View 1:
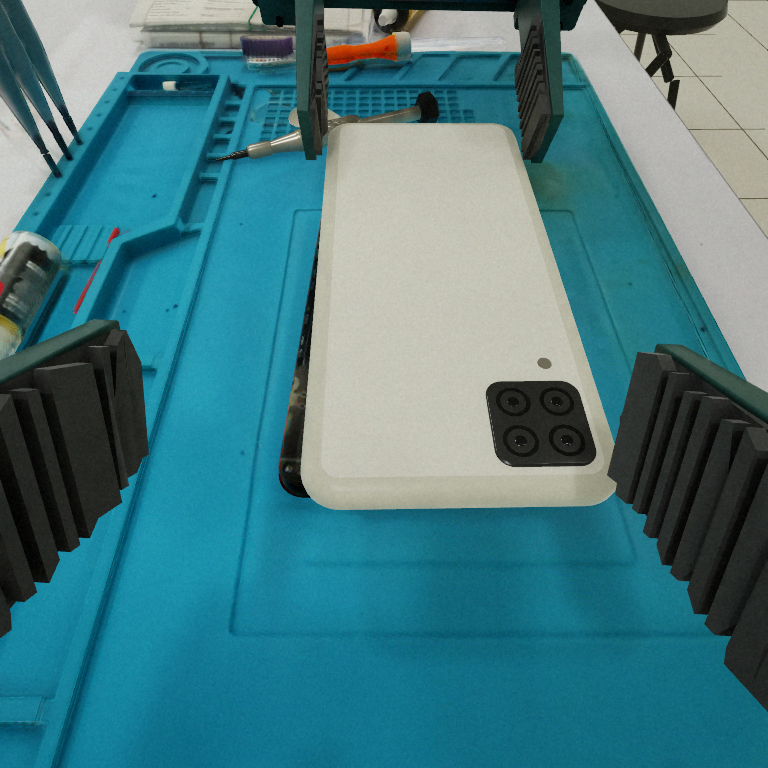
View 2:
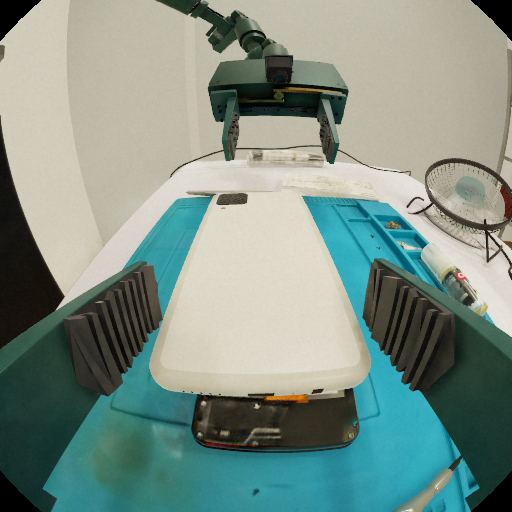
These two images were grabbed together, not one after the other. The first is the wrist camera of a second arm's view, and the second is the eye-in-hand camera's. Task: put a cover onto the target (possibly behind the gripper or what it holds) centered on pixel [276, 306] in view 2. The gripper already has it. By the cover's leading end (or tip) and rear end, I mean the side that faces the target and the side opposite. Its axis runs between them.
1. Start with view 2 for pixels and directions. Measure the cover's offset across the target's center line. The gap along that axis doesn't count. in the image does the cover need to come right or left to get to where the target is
right
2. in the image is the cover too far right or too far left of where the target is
too far left
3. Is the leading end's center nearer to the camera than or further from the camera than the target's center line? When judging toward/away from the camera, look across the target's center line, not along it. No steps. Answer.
Further
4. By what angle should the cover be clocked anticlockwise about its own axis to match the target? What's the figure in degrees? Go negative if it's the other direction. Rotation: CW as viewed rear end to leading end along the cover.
-3
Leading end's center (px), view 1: (435, 270)
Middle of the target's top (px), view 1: (398, 297)
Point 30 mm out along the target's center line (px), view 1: (401, 237)
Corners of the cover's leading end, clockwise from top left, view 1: (329, 137), (509, 137), (623, 507), (299, 512)
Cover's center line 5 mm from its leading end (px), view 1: (436, 258)
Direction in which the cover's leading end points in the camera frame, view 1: [-0.01, 0.57, 0.82]
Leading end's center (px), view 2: (258, 251)
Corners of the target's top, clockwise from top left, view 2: (233, 237), (316, 238), (363, 441), (186, 440)
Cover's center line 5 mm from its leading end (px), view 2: (258, 244)
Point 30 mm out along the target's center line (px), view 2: (279, 267)
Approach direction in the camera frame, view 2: [0.01, 0.82, 0.57]
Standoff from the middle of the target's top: 29.4 mm
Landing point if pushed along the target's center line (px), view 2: (258, 288)
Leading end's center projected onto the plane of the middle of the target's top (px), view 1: (427, 328)
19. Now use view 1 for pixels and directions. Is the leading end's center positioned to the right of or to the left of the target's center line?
Right
